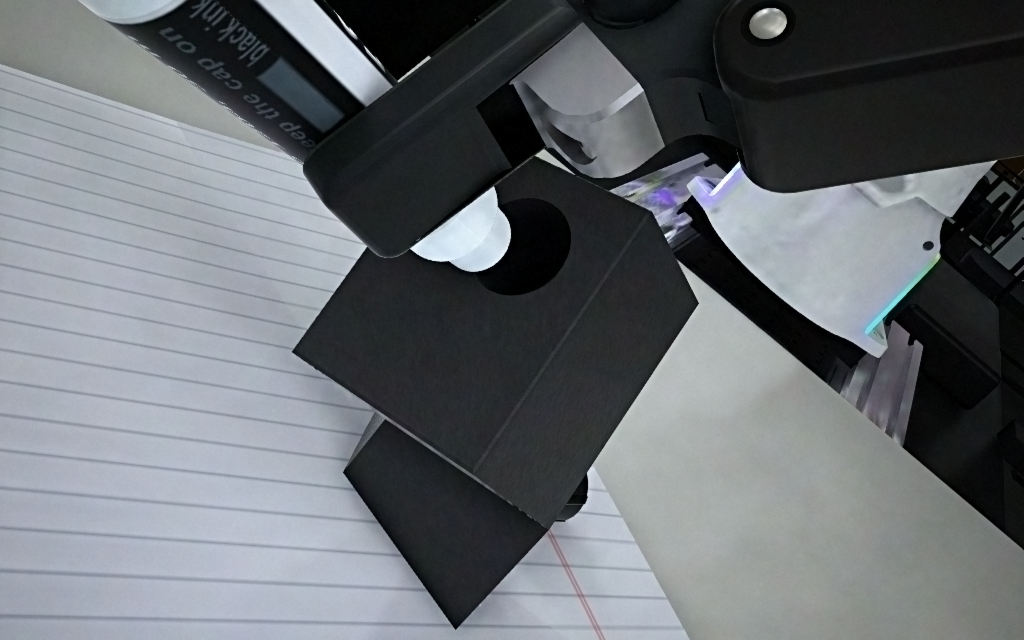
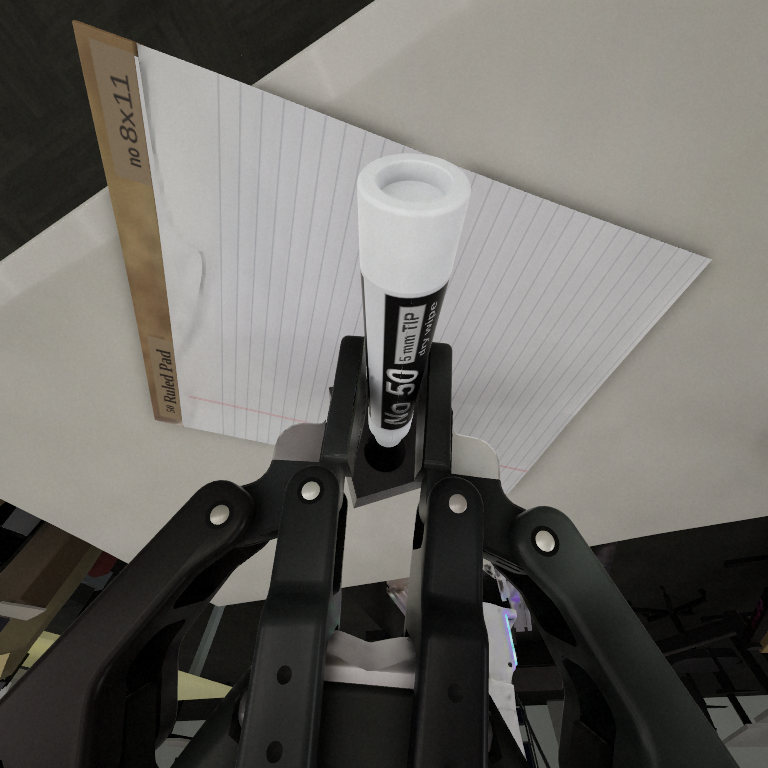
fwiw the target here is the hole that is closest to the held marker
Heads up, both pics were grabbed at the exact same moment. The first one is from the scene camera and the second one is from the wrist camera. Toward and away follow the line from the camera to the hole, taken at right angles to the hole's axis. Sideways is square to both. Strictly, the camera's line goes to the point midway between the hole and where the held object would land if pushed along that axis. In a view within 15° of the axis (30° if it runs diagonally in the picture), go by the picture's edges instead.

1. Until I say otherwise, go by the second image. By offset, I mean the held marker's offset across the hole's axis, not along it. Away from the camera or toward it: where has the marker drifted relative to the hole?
Away from it
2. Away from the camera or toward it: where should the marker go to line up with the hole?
Toward it
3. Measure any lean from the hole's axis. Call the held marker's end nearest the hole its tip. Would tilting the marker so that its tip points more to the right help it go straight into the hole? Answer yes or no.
no
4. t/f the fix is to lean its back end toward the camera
true
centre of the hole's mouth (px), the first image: (519, 246)
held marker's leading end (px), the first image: (477, 238)
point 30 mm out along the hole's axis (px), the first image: (454, 160)
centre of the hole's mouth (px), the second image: (385, 450)
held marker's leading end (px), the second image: (388, 434)
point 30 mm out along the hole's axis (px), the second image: (394, 429)
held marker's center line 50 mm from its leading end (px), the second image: (394, 370)
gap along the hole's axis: 9.8 mm
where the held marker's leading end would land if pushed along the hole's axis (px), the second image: (385, 440)
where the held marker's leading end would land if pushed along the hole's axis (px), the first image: (498, 262)
